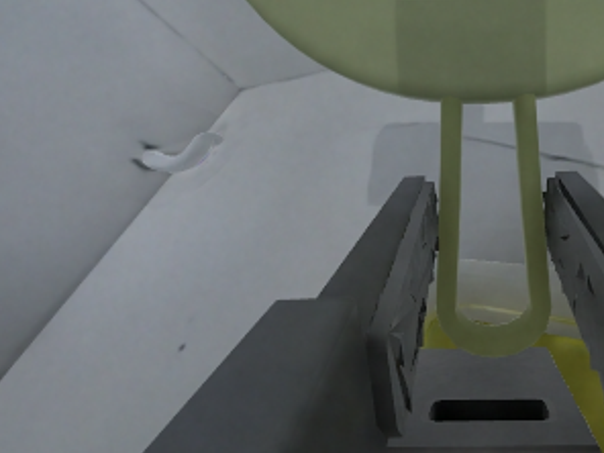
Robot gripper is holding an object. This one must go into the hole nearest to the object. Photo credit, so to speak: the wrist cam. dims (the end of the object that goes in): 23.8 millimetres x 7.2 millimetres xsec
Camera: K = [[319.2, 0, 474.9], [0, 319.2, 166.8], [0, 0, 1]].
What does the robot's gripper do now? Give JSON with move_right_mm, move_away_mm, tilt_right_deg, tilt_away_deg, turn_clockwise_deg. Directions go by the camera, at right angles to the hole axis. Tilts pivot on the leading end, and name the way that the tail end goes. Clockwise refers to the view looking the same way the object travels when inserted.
{"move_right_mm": -1.5, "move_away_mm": 0.6, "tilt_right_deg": 0, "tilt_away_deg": 14, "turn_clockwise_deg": 0}
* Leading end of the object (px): [494, 350]
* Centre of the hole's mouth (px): [488, 409]
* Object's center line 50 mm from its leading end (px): [487, 112]
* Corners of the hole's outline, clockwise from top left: [433, 400], [544, 398], [551, 420], [427, 421]
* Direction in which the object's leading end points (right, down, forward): [0.03, 1.00, 0.06]
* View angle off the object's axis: 56°
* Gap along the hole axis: 11.6 mm
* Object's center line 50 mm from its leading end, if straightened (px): [488, 124]
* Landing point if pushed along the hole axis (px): [496, 411]
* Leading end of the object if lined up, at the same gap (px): [487, 349]
